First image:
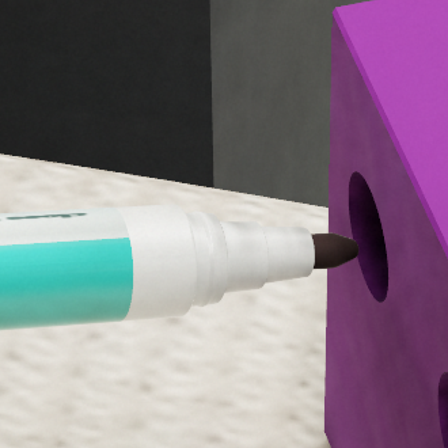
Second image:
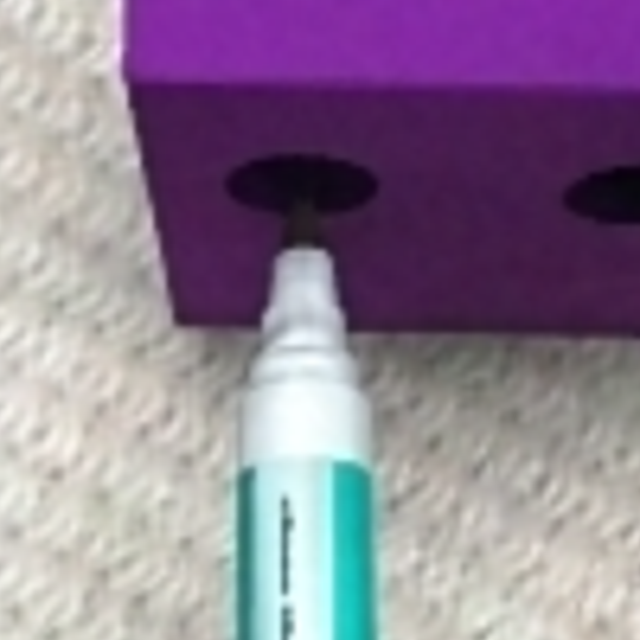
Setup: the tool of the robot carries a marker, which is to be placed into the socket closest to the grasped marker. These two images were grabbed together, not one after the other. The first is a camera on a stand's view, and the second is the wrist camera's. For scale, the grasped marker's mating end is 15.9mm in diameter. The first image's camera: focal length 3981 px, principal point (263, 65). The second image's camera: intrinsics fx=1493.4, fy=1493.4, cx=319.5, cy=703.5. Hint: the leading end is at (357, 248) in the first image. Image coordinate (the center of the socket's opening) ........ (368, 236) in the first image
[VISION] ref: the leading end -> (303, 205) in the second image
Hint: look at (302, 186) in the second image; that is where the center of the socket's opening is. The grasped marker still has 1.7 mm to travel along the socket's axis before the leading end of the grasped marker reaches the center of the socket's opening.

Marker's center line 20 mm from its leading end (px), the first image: (224, 257)
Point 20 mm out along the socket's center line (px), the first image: (232, 264)
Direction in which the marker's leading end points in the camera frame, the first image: [0.94, -0.04, 0.34]
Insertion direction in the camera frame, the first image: [0.96, -0.18, 0.21]
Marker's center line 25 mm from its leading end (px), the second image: (304, 394)
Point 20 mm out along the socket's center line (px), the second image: (300, 349)
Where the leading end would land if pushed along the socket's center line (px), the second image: (303, 192)
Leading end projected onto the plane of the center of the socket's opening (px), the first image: (368, 246)
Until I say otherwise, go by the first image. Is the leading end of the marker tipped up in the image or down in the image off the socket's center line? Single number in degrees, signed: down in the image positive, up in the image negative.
+7
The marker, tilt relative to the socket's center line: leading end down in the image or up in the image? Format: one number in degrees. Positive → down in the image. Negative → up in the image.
+7
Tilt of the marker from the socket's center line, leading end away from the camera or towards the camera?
Away
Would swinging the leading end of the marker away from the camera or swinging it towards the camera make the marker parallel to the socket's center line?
Towards
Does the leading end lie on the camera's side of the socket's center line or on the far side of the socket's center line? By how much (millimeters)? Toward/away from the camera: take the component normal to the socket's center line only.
1.1 mm to the far side
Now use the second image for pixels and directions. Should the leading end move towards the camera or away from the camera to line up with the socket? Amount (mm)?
1.7 mm towards
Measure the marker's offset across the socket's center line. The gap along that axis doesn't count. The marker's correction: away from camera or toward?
Toward the camera.
